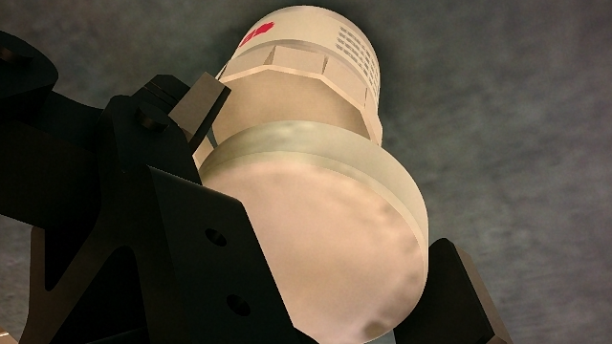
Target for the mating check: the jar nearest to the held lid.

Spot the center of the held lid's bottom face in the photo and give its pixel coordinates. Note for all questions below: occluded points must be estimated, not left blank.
(306, 223)

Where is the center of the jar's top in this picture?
(283, 154)

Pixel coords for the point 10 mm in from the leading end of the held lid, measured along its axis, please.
(298, 254)

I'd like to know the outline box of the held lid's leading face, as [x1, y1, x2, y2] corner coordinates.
[191, 119, 428, 306]

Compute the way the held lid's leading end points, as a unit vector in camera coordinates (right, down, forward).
[0.17, -0.56, 0.81]

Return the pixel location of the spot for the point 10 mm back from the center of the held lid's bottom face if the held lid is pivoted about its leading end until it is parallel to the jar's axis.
(299, 255)

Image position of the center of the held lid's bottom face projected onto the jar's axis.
(261, 223)

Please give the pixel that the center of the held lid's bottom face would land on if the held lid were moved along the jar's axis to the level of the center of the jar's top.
(321, 153)

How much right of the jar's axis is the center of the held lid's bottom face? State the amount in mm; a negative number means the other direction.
9.7

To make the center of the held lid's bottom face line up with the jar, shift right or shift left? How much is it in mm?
Left, 9.7 mm

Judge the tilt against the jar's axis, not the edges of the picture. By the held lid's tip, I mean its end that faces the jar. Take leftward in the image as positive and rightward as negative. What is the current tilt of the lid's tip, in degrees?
-1.6°

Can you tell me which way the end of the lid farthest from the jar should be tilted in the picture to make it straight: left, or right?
Right

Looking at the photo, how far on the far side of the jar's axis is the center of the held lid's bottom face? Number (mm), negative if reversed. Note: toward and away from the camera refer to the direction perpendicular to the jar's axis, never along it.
-3.4
